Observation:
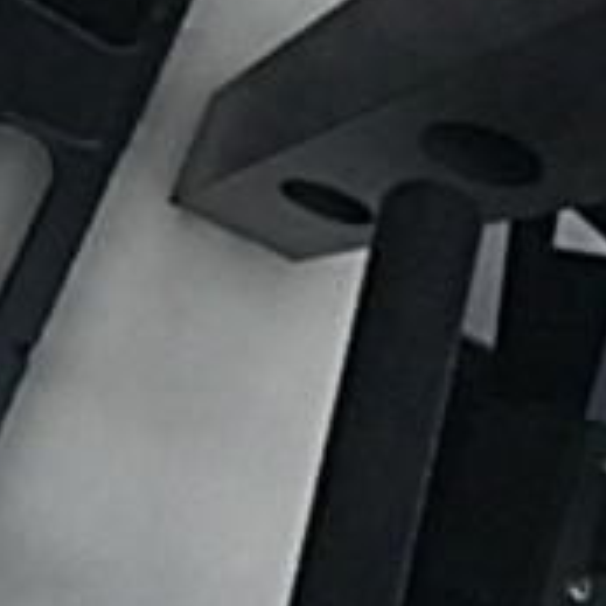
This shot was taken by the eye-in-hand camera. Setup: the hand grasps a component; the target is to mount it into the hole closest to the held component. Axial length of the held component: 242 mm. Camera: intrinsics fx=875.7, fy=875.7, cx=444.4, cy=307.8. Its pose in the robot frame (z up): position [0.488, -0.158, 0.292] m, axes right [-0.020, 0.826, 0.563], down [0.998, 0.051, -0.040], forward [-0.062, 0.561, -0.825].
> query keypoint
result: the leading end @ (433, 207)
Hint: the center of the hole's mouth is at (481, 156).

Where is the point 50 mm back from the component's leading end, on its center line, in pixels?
(383, 428)
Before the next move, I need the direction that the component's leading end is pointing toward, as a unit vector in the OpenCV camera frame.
[0.18, -0.86, 0.47]
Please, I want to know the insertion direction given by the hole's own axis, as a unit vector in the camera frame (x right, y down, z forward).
[0.29, -0.92, 0.24]
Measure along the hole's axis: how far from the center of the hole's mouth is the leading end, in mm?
13.1 mm
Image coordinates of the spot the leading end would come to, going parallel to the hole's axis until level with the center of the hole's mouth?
(452, 152)
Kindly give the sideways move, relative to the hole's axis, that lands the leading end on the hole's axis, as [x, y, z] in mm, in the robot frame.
[1.4, 3.9, 5.2]
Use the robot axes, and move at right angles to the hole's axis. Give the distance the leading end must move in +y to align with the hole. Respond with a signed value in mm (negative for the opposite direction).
3.9
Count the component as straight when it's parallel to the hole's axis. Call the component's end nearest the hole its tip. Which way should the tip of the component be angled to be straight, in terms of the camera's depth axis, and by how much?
Toward the camera, 14°
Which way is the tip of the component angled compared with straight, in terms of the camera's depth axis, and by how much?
Away from the camera, 14°
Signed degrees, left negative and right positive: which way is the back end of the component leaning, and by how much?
+5°
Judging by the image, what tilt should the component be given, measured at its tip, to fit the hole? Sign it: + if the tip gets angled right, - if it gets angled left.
5°
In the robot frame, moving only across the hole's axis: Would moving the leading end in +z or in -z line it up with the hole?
+z
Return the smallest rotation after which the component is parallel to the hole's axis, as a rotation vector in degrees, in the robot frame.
[5, 14, 3]
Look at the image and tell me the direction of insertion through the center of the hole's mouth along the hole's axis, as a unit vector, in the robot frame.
[-0.94, 0.33, 0.00]
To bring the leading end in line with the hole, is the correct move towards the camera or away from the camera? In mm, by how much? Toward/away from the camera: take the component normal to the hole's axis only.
towards, 2.5 mm
